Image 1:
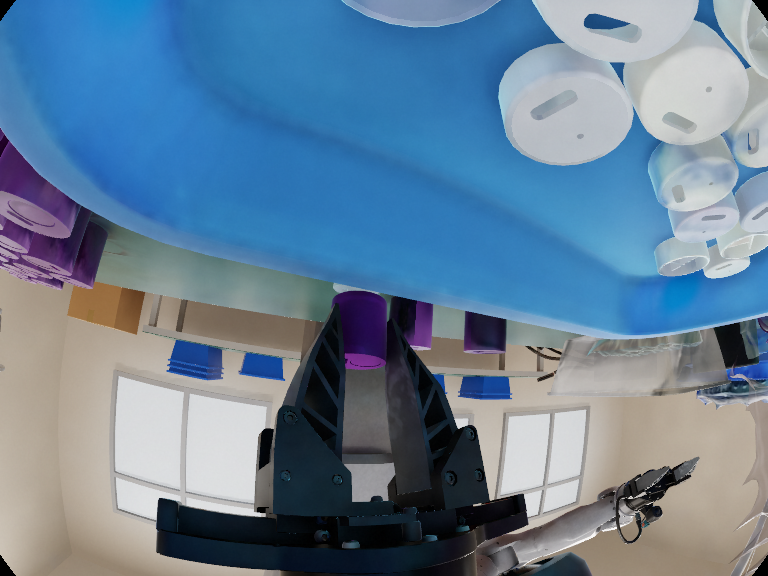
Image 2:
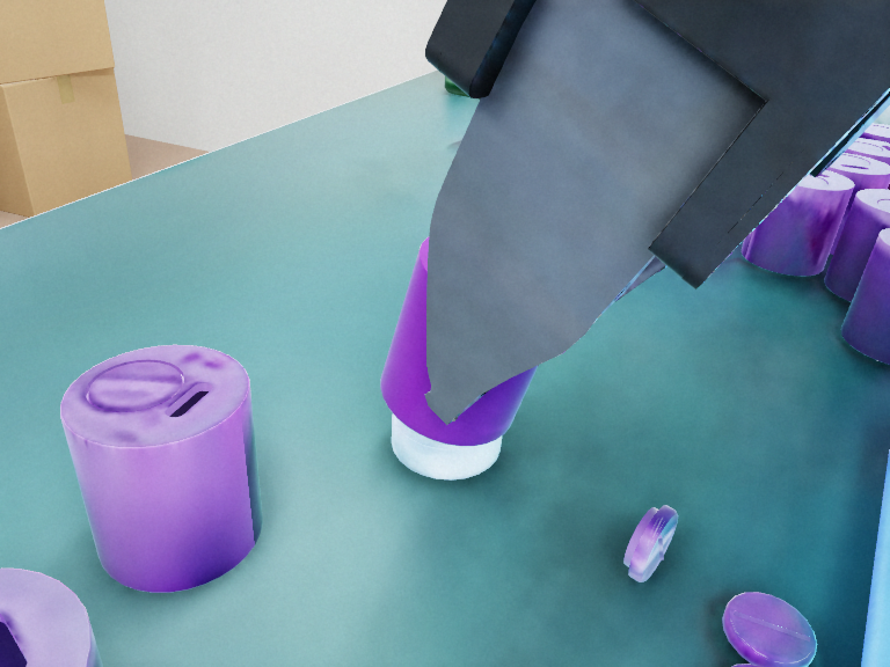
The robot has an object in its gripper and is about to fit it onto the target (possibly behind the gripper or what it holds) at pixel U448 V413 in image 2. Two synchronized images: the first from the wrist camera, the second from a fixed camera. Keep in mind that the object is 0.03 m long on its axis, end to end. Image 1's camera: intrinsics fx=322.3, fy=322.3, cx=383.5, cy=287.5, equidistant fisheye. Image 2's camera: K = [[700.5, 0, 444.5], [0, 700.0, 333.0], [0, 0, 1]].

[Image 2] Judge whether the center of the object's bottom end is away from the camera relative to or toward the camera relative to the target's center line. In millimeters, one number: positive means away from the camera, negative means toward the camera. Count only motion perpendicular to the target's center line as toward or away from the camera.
-2.4
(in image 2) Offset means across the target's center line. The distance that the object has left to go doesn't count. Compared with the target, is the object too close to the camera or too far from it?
Too close
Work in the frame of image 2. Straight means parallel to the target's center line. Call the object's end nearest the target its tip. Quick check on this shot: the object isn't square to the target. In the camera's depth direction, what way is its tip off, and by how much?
Away from the camera, 4.3°
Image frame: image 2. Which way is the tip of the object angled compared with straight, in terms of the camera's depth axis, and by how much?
Away from the camera, 4.3°
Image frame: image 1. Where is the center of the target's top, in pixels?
(355, 291)
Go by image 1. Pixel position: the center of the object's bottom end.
(359, 303)
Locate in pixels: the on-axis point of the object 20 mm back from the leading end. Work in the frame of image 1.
(357, 341)
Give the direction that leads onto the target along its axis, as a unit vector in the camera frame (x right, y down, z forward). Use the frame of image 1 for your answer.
[0.08, -0.96, 0.27]
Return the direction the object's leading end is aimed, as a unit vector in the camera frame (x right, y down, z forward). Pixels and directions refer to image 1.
[0.02, -0.88, 0.48]
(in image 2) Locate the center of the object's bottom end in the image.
(447, 396)
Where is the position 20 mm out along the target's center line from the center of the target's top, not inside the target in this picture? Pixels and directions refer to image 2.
(455, 329)
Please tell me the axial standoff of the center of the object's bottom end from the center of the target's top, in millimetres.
6.0
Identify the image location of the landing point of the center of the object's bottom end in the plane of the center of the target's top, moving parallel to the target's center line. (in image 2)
(445, 420)
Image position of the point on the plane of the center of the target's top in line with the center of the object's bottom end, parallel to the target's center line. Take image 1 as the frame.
(360, 291)
